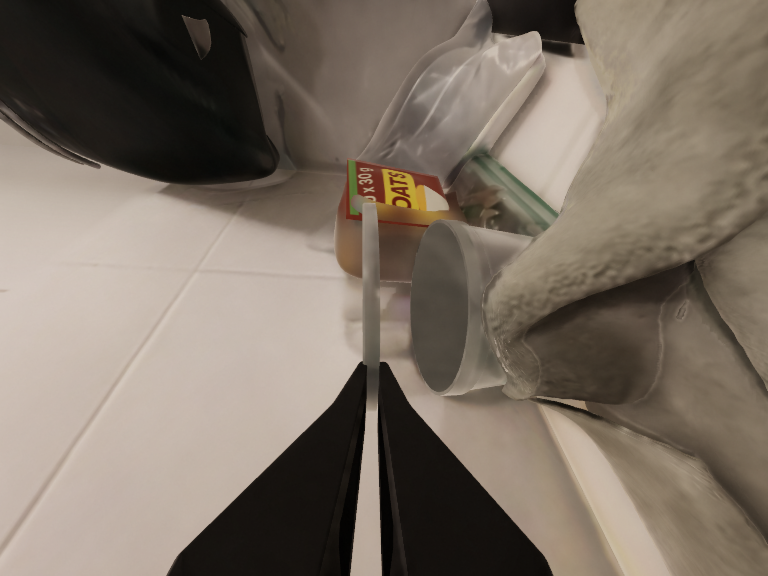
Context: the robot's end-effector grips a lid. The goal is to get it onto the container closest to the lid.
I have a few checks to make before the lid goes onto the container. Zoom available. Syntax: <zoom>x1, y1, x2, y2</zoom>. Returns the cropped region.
<zoom>220, 80, 670, 530</zoom>
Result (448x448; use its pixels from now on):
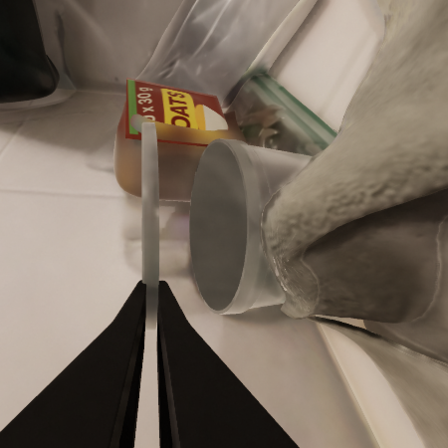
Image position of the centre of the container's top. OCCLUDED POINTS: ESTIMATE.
(209,224)
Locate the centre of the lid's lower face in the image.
(152,223)
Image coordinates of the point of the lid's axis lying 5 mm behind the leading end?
(144,223)
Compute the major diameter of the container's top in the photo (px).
175
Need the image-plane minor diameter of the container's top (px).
60
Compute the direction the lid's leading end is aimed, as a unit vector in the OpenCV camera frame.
[1.00, 0.00, 0.09]
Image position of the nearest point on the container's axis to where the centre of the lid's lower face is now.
(151,223)
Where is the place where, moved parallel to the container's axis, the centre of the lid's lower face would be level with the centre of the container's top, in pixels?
(214,224)
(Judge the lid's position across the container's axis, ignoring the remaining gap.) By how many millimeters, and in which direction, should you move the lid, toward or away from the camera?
10.6 mm away from the camera
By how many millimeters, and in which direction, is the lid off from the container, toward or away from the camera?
10.6 mm toward the camera
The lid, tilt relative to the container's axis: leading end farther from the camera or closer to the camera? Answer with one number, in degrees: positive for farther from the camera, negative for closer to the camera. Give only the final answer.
-3
